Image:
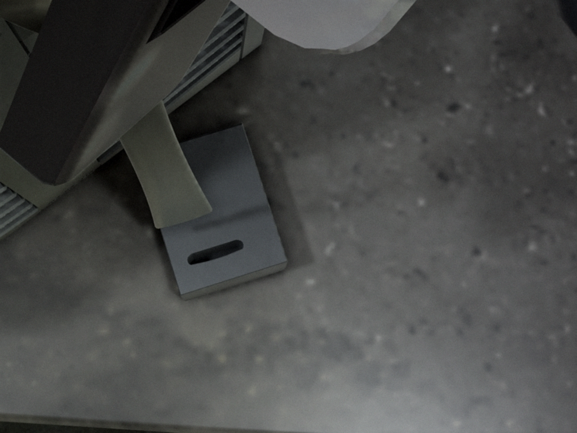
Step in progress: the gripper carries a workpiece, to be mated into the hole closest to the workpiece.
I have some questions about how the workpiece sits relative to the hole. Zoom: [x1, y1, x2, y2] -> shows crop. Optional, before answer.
[90, 140, 260, 310]
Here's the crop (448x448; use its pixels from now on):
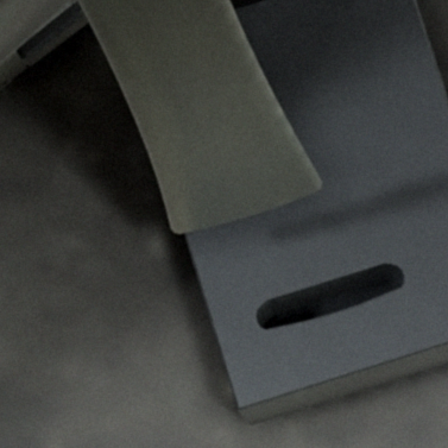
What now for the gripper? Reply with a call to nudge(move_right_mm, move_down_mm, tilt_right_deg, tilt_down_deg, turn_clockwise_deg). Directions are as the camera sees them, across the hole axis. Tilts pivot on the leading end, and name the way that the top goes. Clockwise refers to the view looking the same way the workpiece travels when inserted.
nudge(7.2, 6.1, 0, -1, 0)
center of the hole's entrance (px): (330, 297)
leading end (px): (247, 206)
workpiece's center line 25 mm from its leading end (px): (223, 158)
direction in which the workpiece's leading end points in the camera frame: [-0.05, 0.16, 0.99]
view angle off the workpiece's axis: 10 deg
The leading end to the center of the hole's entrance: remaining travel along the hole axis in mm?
Hard to tell from nearly end-on: roughly 3 to 26 mm. A side view would settle it.
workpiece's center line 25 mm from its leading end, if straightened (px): (225, 150)
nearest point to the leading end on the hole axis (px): (324, 272)
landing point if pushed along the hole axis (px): (258, 235)
